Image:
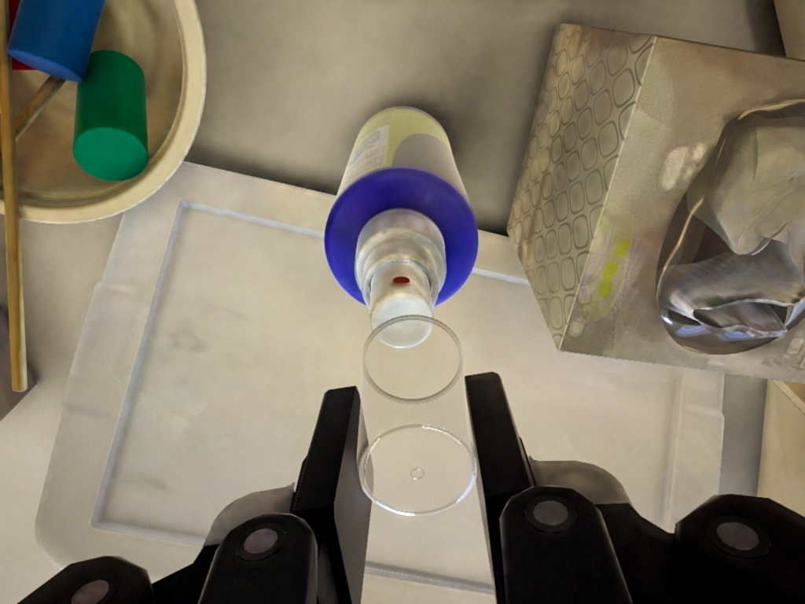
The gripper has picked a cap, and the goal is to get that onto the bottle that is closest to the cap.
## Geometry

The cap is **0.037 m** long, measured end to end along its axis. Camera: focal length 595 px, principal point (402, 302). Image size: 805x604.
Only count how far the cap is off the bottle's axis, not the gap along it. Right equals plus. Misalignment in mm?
2.5 mm
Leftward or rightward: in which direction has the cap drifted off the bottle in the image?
Rightward
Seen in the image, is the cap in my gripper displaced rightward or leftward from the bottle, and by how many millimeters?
Rightward, 2.5 mm
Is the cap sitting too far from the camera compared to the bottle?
Yes
